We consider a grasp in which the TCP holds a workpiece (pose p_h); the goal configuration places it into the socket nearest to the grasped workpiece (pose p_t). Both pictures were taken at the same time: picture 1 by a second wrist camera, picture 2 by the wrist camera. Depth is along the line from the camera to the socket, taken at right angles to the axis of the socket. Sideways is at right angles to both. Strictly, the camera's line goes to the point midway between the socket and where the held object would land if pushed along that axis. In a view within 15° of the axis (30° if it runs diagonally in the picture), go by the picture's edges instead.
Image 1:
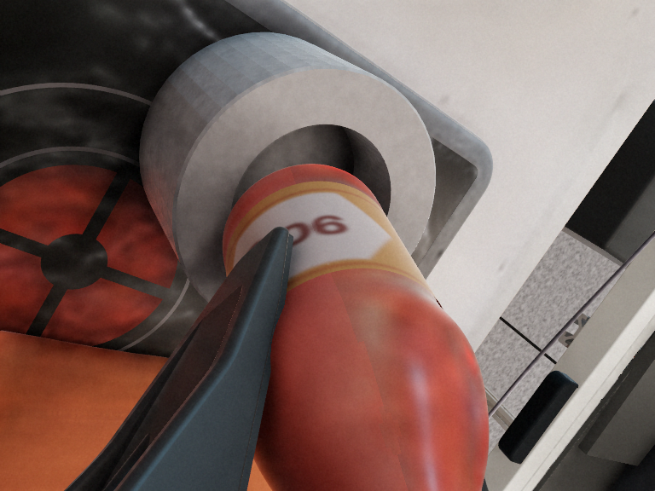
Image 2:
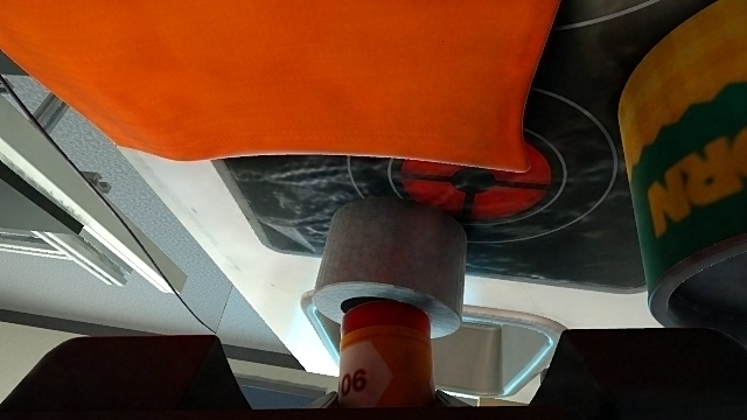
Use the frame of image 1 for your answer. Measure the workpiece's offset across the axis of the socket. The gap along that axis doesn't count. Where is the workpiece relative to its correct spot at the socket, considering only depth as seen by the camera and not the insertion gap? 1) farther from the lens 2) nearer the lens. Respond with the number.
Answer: 1

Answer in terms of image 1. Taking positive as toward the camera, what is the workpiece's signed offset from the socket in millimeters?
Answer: -0.8 mm

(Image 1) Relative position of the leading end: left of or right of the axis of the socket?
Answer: left

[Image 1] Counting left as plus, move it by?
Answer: -5.7 mm

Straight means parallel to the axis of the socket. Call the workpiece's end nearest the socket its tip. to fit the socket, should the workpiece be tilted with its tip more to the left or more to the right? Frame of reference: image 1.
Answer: left

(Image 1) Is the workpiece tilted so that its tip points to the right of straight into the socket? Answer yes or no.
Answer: yes
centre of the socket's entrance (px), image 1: (314, 208)
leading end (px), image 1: (304, 236)
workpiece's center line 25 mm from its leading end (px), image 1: (327, 300)
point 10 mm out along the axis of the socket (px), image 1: (333, 228)
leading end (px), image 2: (385, 319)
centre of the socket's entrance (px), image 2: (385, 314)
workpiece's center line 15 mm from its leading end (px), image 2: (386, 357)
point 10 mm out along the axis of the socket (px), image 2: (381, 339)
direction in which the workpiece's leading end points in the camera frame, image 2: [0.00, -0.76, 0.65]
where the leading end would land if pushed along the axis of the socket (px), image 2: (387, 310)
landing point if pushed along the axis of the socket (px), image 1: (297, 229)

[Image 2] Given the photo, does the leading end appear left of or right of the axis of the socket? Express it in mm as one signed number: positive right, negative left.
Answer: +0.3

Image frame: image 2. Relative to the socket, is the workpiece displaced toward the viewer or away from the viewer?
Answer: Toward the viewer

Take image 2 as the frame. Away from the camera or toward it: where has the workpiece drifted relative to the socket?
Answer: Toward it
